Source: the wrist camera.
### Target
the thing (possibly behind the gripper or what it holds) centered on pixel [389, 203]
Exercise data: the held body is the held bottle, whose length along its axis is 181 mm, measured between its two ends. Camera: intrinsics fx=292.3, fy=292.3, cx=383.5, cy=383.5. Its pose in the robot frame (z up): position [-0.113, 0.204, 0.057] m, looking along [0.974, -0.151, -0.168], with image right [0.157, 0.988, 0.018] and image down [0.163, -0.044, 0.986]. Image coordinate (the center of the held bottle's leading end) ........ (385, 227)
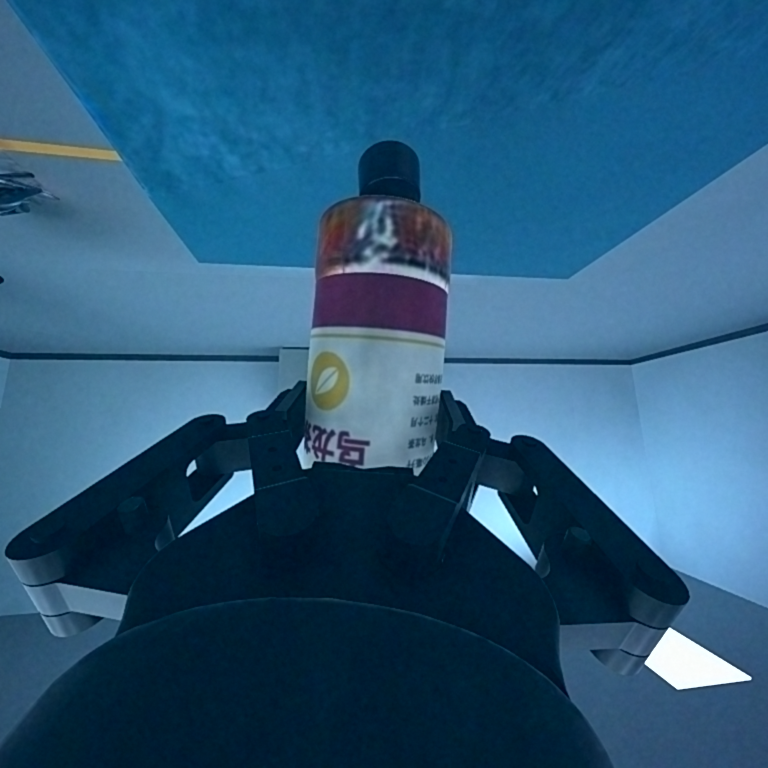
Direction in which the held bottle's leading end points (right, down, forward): [0.08, -0.99, -0.06]
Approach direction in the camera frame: [-0.02, -0.99, 0.17]
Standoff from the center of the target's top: 14.0 mm
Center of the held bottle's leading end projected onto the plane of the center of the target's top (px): (385, 202)
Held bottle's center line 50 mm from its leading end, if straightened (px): (387, 326)
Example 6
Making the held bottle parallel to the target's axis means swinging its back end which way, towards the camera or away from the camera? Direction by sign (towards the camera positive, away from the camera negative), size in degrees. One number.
+13
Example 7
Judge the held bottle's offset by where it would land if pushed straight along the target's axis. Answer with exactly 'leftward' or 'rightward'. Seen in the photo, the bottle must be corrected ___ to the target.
rightward
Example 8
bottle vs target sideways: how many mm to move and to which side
2.3 mm, right
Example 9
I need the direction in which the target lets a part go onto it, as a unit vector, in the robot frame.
[0.00, 0.00, -1.00]
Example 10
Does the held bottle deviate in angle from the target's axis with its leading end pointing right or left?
Right
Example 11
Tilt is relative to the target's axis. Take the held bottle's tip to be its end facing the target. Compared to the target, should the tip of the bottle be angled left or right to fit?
Left.
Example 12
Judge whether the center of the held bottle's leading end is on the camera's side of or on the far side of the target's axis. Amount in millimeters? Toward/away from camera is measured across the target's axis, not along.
Camera's side, 0.6 mm
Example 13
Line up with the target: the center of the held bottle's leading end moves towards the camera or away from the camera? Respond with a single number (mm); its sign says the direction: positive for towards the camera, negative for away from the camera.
-0.6
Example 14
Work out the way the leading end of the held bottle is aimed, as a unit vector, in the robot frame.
[-0.21, 0.13, -0.97]
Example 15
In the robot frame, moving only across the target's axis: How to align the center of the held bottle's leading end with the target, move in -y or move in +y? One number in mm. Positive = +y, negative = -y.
+2.2
